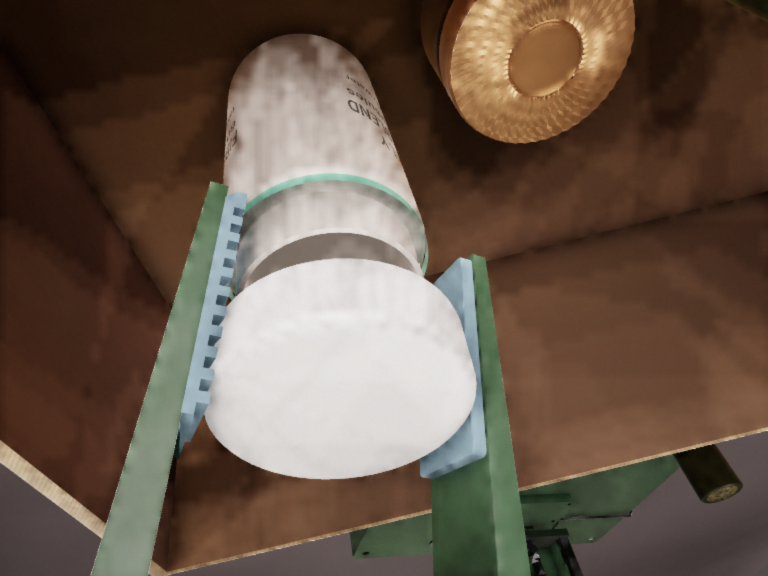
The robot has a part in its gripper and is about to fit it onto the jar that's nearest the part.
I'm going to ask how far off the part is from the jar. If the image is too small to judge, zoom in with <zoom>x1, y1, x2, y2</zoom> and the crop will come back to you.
<zoom>130, 110, 540, 520</zoom>
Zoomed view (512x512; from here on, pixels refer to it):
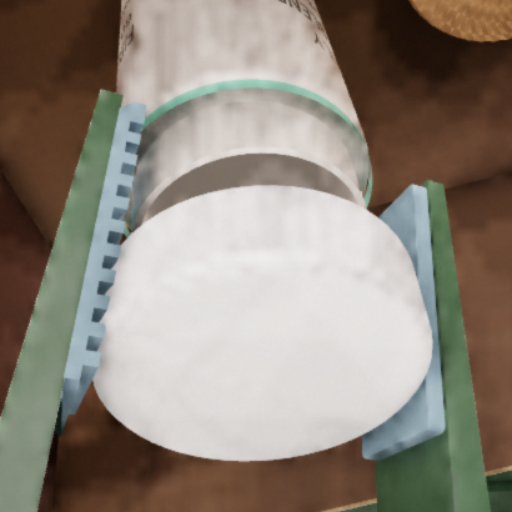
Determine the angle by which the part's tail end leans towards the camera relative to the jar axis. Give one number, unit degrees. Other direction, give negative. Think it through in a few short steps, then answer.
Leading end at (261, 298)
10 mm back along its center line: (264, 348)
If it were straight, that would be at (269, 347)
The difference has a component of 0.4 px towards the camera
At about 3.93 px/mm, that's 0.4 / 3.93 = 0.1 mm
Its tail end leans asin(0.1 / 10) = 1° that way, so its leading end points away from the camera
=> 1
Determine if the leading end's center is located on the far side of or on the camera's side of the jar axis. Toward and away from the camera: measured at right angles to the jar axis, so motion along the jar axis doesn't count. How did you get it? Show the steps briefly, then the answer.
Leading end at (261, 298), jar at (253, 242)
Gap along the axis ≈ 15.3 mm
Pushed straight on, it lands at (251, 234)
Its miss has a component of 7.6 px towards the camera
Scale that way ≈ 3.95 px/mm
Offset = 7.6 / 3.95 = 1.9 mm
=> Camera's side
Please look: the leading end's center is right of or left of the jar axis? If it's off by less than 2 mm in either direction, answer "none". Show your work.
Leading end at (261, 298), jar at (253, 242)
Gap along the axis ≈ 15.3 mm
Pushed straight on, it lands at (251, 234)
Its miss has a component of 0.8 px left
Scale that way ≈ 5.56 px/mm
Offset = 0.8 / 5.56 = 0.1 mm
=> none
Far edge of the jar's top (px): (265, 316)
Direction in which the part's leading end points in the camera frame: [-0.11, -0.68, 0.73]
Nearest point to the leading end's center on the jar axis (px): (263, 306)
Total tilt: 4°
